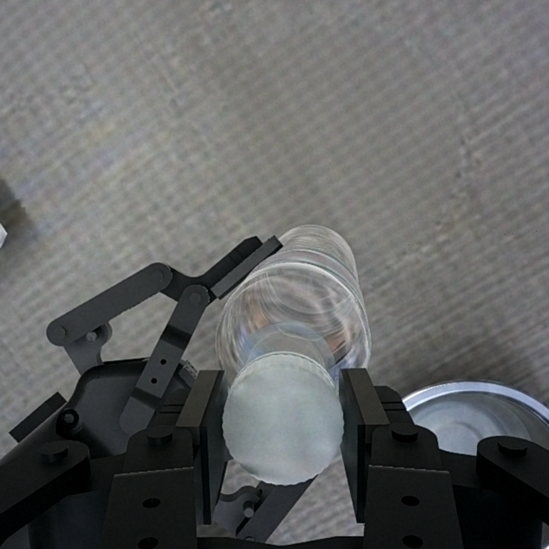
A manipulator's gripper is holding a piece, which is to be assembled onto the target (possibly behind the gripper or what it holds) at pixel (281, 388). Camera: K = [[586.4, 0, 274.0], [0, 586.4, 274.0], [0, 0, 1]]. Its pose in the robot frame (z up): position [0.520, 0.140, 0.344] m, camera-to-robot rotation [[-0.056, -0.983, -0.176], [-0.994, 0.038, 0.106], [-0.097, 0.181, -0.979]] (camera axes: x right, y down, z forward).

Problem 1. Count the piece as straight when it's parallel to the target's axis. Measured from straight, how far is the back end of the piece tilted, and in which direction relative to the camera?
8.7°, toward the camera
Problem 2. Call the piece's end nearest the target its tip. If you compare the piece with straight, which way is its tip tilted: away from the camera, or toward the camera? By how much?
Away from the camera, 8.7 degrees
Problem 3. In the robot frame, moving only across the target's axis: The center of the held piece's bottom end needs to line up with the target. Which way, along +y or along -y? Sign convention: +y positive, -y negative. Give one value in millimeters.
2
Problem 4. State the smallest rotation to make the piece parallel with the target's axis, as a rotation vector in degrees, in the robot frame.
[-4, -8, 0]
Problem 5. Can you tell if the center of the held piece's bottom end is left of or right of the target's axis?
Right
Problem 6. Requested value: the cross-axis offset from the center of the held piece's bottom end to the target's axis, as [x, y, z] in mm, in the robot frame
[0.1, 1.7, 0.0]
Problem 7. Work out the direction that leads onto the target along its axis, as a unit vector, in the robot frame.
[0.00, 0.00, -1.00]
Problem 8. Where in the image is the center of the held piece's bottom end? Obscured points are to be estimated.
[283, 407]
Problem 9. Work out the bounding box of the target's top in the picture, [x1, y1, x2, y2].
[239, 347, 324, 427]
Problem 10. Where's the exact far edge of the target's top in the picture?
[273, 427]
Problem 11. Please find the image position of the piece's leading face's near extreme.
[295, 352]
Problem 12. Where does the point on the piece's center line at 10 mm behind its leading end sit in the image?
[282, 418]
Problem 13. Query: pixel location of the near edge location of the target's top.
[290, 348]
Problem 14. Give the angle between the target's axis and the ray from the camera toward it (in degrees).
22.0
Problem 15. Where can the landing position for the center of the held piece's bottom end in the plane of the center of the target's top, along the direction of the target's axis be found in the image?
[287, 388]
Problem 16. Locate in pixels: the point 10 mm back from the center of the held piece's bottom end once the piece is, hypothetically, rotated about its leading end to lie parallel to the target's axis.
[280, 423]
